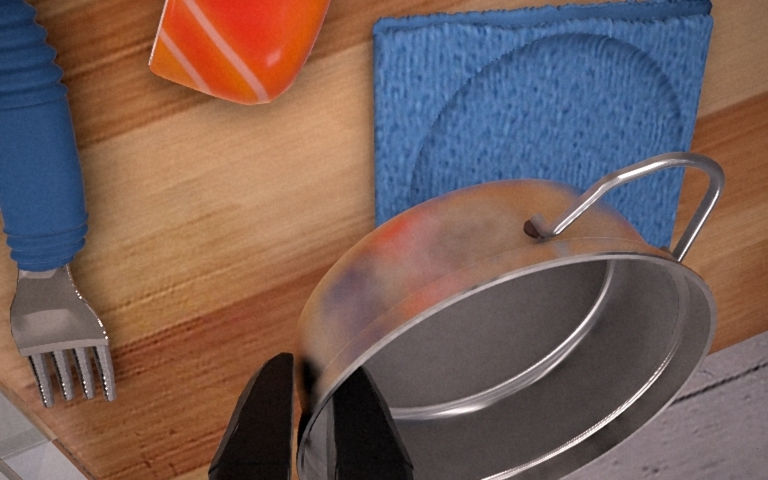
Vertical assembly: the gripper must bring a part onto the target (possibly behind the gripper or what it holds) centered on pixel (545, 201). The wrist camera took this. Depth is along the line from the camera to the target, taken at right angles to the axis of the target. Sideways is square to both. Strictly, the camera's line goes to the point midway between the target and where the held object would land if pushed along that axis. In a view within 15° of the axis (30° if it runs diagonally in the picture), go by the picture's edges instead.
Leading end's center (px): (463, 312)
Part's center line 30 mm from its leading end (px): (511, 409)
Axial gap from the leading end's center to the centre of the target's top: 39.5 mm
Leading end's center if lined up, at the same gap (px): (610, 269)
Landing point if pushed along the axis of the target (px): (420, 236)
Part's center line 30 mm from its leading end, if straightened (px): (509, 393)

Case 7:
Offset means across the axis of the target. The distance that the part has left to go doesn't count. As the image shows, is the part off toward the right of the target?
No

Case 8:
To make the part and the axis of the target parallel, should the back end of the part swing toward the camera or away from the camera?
Toward

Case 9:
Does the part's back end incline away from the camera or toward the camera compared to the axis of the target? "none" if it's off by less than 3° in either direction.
Away
